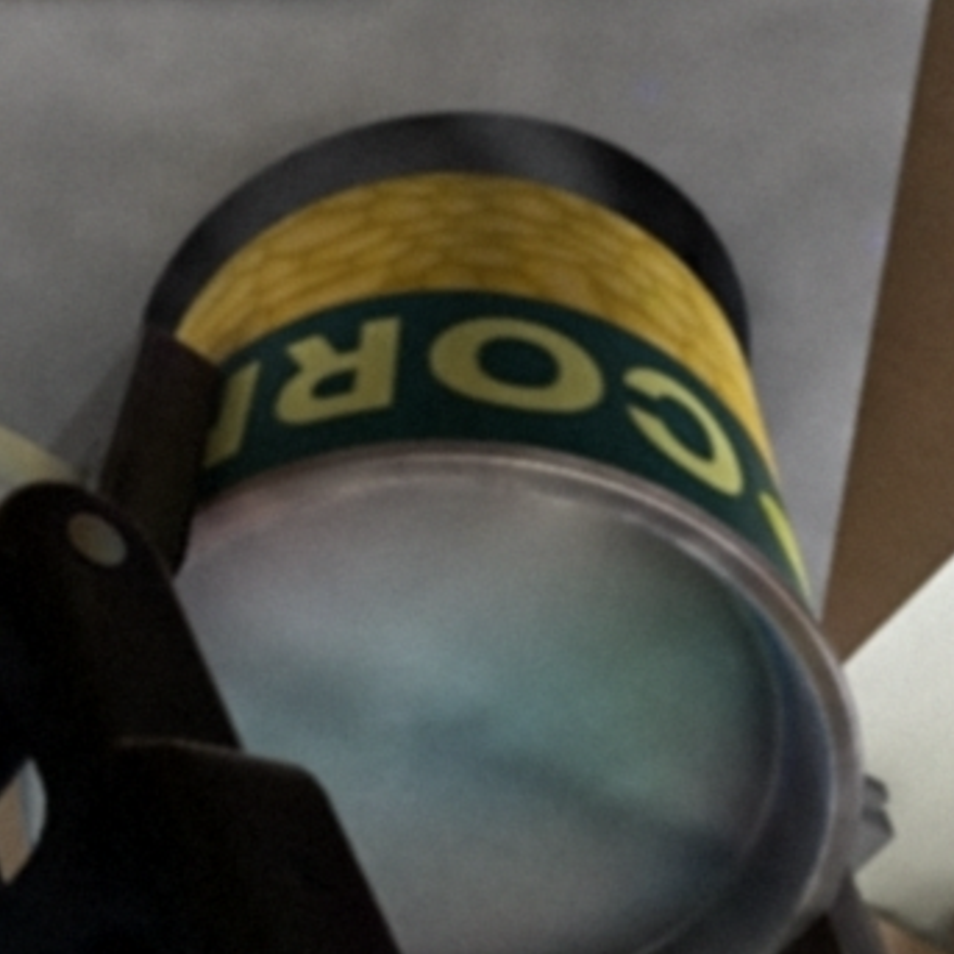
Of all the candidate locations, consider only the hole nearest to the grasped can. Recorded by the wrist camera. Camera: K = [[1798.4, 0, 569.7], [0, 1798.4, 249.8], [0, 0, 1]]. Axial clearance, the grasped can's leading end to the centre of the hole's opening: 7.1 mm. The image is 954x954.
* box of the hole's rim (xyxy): [130, 111, 748, 620]

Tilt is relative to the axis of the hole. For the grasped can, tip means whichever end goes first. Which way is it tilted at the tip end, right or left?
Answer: right
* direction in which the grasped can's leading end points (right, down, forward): [-0.04, -0.41, 0.91]
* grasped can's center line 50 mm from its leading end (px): (447, 763)
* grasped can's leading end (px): (457, 448)

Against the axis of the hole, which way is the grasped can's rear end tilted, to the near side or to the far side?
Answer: near side
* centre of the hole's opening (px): (448, 388)
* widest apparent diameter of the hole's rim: 623 px
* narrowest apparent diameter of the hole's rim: 502 px

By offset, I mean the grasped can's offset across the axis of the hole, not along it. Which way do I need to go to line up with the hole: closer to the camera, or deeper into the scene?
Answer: Closer to the camera.

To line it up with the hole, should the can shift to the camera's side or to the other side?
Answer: the camera's side
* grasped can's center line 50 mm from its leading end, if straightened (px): (522, 814)
